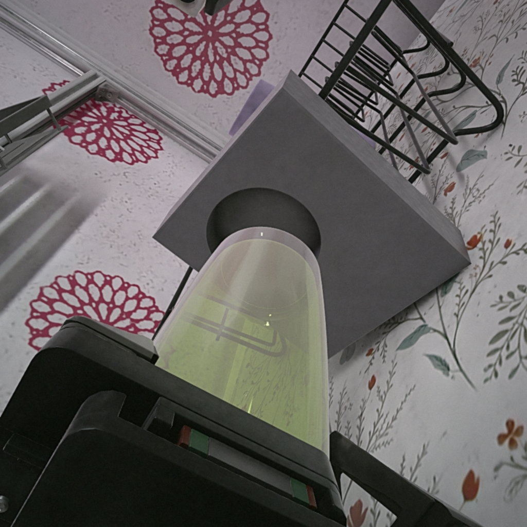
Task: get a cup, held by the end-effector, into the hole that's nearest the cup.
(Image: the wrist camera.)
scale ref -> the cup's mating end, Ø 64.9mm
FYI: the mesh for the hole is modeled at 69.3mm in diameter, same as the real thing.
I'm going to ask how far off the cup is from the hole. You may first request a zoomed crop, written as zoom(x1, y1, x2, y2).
zoom(90, 140, 400, 450)
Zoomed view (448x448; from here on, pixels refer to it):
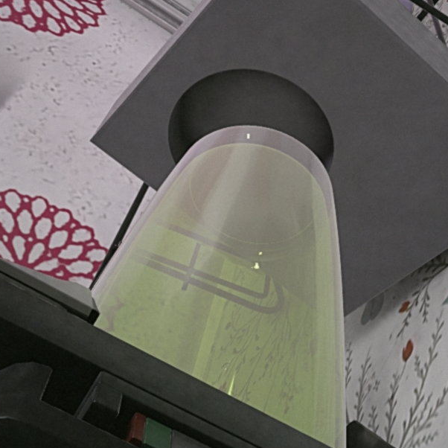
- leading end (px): (254, 190)
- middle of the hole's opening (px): (249, 145)
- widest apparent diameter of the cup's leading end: 155 px
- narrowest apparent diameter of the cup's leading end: 124 px
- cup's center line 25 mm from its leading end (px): (243, 232)
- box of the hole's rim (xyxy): [168, 68, 333, 212]
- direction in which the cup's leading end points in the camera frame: [0.16, -0.57, 0.81]
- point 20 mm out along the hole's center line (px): (241, 172)
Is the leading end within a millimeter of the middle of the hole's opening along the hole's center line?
no
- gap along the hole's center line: 29 mm
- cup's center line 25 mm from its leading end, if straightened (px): (243, 231)
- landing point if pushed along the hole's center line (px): (265, 150)
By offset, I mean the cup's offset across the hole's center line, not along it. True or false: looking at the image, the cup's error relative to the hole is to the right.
True
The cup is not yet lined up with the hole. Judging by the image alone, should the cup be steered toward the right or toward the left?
Toward the left
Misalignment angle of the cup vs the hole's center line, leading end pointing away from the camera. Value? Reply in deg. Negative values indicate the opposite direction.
0
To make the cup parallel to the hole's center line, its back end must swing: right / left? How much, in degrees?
0°
